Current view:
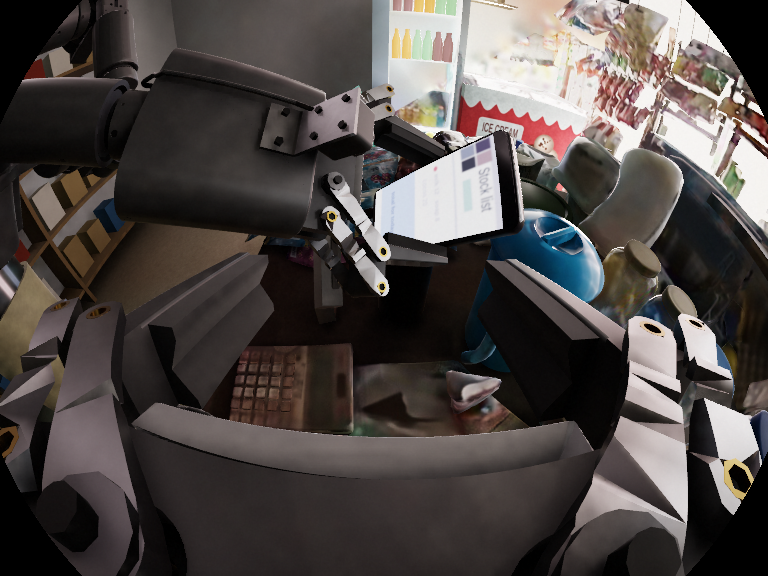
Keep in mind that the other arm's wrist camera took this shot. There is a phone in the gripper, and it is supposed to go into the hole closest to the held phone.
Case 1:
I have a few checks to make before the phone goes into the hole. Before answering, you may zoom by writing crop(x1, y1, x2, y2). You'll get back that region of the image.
crop(260, 40, 570, 350)
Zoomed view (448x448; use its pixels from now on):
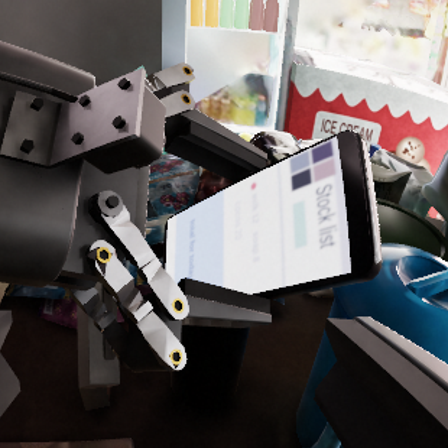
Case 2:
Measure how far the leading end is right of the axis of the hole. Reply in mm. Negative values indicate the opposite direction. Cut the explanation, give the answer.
11.4
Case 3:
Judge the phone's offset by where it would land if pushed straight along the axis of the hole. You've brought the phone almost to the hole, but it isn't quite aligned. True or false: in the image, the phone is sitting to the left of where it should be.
False
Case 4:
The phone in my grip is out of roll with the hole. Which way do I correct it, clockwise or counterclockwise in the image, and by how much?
Counterclockwise, by 3°.
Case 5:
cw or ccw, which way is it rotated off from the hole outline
cw
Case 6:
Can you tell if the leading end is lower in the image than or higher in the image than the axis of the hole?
Higher
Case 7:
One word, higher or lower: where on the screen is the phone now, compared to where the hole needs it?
higher
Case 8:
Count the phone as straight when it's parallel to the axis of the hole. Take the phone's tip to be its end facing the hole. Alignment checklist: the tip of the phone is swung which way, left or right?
left
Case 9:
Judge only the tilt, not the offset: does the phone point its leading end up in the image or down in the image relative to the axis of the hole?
Up
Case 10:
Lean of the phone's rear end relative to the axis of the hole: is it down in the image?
Yes
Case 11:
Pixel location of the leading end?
(166, 268)
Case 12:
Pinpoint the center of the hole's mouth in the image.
(108, 318)
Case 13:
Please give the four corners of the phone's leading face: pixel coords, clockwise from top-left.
(163, 223), (173, 226), (169, 316), (159, 315)
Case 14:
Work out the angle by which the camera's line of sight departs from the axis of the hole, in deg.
21
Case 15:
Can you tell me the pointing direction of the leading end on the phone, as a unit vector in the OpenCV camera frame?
[-0.58, 0.05, 0.81]
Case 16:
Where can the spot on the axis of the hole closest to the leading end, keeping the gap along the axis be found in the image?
(150, 284)
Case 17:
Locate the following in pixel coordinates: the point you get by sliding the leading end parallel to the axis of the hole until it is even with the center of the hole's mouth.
(120, 305)
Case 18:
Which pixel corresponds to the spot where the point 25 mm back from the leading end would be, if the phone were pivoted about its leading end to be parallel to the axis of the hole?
(182, 256)
